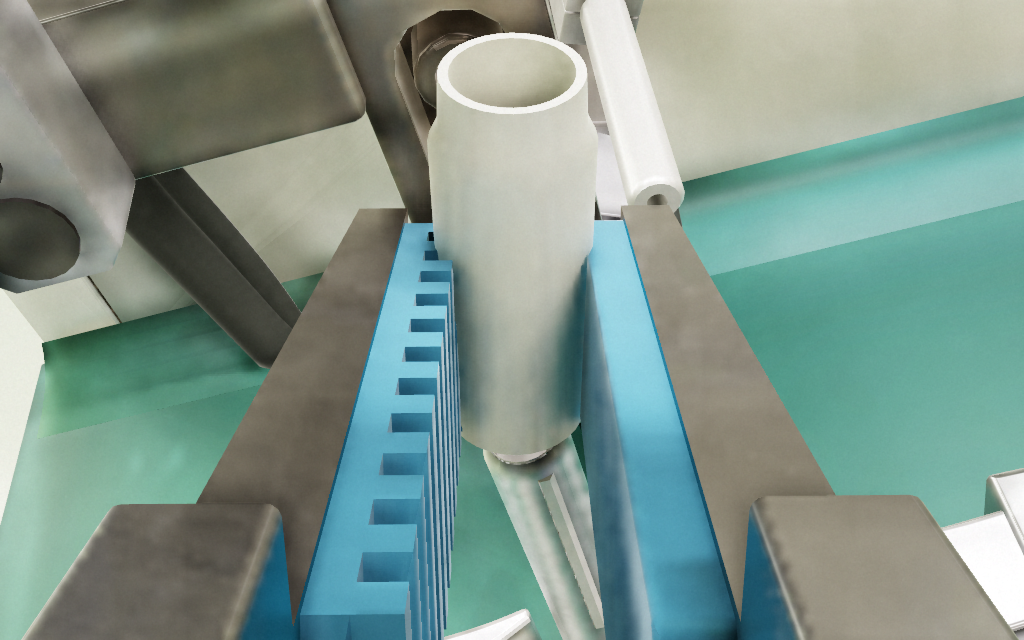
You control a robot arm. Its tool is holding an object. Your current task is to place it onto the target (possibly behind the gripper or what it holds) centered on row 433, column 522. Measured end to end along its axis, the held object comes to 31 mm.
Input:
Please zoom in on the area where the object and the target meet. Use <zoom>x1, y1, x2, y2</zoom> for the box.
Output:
<zoom>250, 80, 710, 540</zoom>
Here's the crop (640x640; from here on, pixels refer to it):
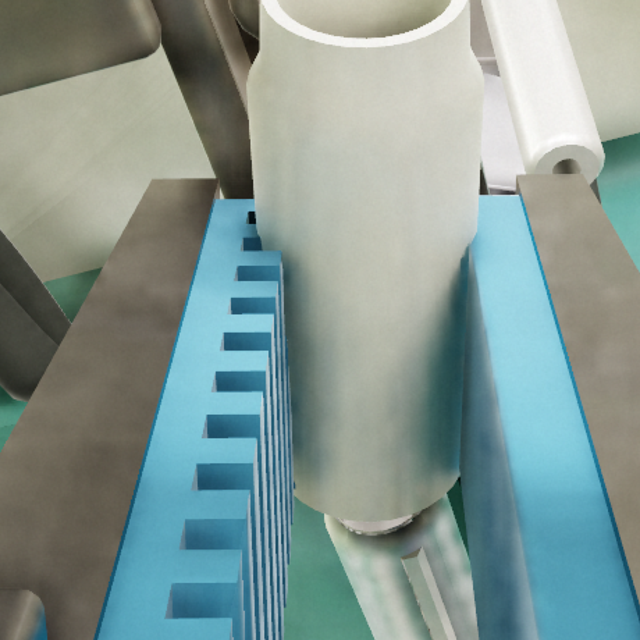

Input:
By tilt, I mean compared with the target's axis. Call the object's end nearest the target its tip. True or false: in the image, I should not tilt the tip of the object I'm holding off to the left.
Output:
True

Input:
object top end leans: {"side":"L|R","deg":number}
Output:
{"side":"R","deg":13}

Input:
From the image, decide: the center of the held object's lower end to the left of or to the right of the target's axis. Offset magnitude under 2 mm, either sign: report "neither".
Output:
neither

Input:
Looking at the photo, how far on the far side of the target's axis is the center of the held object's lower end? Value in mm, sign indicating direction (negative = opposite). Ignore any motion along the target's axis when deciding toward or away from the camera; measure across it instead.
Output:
-0.3
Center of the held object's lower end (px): (369, 452)
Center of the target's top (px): (379, 491)
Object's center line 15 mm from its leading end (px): (367, 254)
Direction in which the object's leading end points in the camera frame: [0.01, 0.72, 0.69]
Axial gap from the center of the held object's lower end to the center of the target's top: 3.9 mm
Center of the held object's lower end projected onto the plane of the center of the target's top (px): (385, 493)
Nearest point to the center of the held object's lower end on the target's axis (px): (363, 450)
